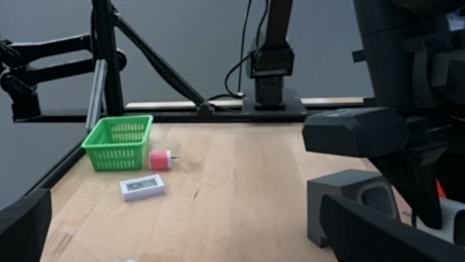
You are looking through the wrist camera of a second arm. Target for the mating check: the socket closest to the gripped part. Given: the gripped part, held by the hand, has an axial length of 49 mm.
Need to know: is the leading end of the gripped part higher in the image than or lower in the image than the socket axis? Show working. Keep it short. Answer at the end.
Leading end at [403, 205], socket at [377, 205]
Gap along the axis ≈ 28.4 mm
Pushed straight in, it lands at [375, 199]
Its miss has a component of 5.5 px up in the image
Scale that way ≈ 1.08 px/mm
Offset = 5.5 / 1.08 = 5.1 mm
So: higher

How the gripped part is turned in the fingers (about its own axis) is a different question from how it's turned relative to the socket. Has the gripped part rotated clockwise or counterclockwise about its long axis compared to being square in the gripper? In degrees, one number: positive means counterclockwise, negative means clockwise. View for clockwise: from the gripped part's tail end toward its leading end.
-13

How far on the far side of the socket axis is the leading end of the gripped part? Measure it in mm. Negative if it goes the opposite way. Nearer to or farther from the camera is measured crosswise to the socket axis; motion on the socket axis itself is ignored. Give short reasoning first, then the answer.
Leading end at [403, 205], socket at [377, 205]
Gap along the axis ≈ 28.4 mm
Pushed straight in, it lands at [375, 199]
Its miss has a component of 2.0 px toward the camera
Scale that way ≈ 0.9 px/mm
Offset = 2.0 / 0.9 = 2.2 mm
So: -2.2

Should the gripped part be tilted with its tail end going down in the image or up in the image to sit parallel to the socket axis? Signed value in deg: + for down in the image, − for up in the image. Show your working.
Leading end at [403, 205]
30 mm back along its center line: [441, 218]
If it were straight, that would be at [440, 212]
The difference has a component of 5.9 px down in the image
At about 1.31 px/mm, that's 5.9 / 1.31 = 4.5 mm
Its tail end leans asin(4.5 / 30) = 9° that way, so its leading end points up in the image
So: -9

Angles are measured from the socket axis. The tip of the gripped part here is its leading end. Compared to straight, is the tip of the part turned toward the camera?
Yes

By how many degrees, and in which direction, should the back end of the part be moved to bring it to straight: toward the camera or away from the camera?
4°, toward the camera

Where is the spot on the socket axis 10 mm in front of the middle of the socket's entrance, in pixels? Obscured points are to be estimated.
[386, 207]

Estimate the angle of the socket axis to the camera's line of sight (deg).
46°

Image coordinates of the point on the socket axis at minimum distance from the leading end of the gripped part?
[405, 211]

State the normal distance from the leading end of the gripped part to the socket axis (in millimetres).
5.6 mm
